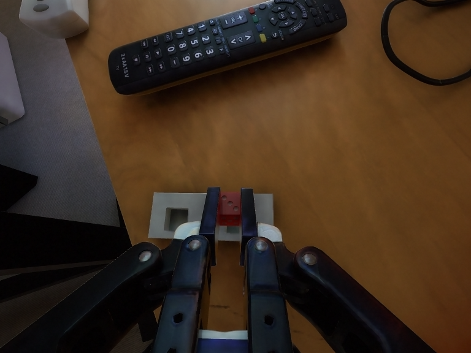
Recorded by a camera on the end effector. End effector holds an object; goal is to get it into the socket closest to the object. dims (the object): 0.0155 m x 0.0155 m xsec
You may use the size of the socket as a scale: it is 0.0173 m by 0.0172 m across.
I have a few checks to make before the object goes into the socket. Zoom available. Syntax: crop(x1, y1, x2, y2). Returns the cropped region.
crop(190, 170, 290, 270)
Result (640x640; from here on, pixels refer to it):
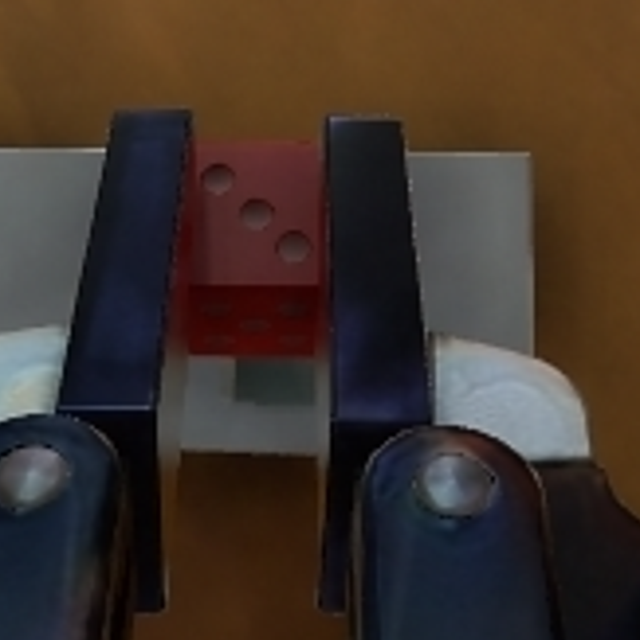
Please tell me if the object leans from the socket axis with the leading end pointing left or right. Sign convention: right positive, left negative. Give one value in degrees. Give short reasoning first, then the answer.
Leading end at [257, 286]
10 mm back along its center line: [256, 239]
If it were straight, that would be at [242, 273]
The difference has a component of 12.9 px right
At about 10.73 px/mm, that's 12.9 / 10.73 = 1.2 mm
Its rear end leans asin(1.2 / 10) = 7° that way, so its leading end points left
Answer: -7
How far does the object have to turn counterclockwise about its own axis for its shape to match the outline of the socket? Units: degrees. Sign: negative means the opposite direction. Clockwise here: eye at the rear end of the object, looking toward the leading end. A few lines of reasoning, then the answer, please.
Across its leading end, its midline runs from [178, 285] to [336, 286]
Matched to the socket, that would run from [178, 282] to [336, 290]
So it's rolled about 3° counterclockwise
Answer: -3
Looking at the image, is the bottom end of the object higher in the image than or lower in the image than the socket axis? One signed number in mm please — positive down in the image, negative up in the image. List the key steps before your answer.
Leading end at [257, 286], socket at [300, 325]
Gap along the axis ≈ 20.2 mm
Pushed straight in, it lands at [283, 306]
Its miss has a component of 19.0 px up in the image
Scale that way ≈ 9.08 px/mm
Offset = 19.0 / 9.08 = 2.1 mm
Answer: -2.1
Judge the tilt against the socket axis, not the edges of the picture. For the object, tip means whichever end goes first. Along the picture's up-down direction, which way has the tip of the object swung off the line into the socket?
Downward
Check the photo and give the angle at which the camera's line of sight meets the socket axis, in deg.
8 deg
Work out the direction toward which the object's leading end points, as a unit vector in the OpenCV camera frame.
[-0.01, 0.57, 0.82]
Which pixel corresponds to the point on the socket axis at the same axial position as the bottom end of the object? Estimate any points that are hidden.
[276, 307]
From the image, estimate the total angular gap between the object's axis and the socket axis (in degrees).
20 deg
